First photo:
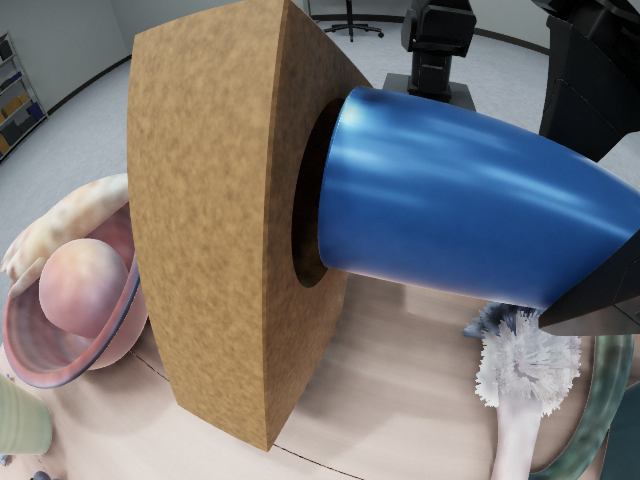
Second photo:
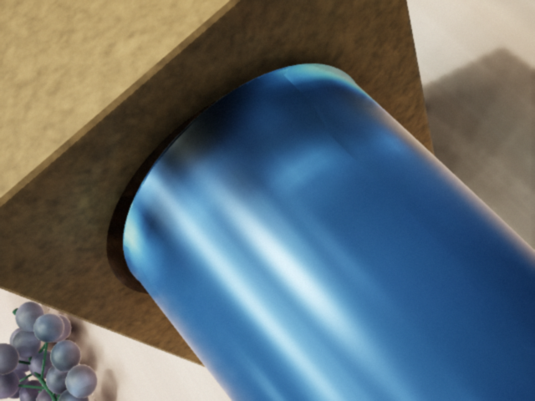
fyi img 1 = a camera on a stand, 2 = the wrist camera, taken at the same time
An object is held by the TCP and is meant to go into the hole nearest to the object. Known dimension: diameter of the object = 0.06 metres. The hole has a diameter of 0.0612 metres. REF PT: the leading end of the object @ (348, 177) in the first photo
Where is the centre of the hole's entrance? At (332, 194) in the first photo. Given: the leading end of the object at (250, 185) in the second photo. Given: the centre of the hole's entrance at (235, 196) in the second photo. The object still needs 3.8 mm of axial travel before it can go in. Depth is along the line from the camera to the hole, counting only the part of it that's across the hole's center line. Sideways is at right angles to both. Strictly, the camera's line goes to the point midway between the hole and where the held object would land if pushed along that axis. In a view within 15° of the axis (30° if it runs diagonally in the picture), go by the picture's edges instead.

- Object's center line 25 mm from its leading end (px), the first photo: (424, 193)
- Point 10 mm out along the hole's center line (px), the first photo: (362, 200)
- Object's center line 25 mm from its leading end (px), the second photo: (327, 269)
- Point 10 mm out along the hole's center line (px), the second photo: (261, 226)
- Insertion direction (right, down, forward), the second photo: [-0.58, -0.65, 0.49]
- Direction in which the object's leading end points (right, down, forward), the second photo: [-0.60, -0.65, 0.47]
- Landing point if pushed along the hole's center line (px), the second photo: (240, 173)
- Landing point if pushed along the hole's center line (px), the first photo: (337, 175)

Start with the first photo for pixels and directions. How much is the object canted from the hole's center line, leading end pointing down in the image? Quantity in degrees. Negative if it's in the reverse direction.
-1

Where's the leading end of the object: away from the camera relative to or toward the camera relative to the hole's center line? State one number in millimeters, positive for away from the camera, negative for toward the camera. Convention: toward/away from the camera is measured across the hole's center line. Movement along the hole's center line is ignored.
2.8

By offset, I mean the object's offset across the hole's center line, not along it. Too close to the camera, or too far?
Too far.

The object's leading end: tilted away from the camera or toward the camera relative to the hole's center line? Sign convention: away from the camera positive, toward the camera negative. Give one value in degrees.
-1
